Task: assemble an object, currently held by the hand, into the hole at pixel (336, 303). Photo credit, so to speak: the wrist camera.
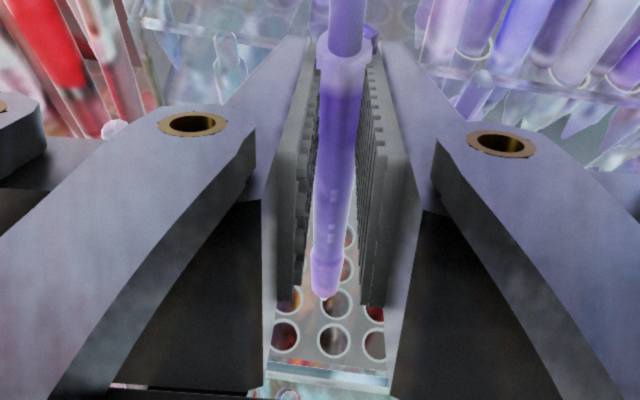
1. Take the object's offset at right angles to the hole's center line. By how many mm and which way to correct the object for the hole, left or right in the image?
5.6 mm right
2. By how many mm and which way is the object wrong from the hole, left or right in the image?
5.6 mm left
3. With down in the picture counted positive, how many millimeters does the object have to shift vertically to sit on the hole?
0.7 mm
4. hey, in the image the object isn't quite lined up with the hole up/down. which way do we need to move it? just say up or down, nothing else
down
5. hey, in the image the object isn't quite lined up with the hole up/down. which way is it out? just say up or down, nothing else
up
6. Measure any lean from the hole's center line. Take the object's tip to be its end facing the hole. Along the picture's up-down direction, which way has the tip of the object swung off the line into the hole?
Downward
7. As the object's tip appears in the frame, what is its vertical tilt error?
Tip tilted down
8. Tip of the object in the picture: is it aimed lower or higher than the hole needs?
lower
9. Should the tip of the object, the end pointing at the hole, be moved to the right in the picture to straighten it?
No
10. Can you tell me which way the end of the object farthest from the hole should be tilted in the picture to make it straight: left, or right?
Right
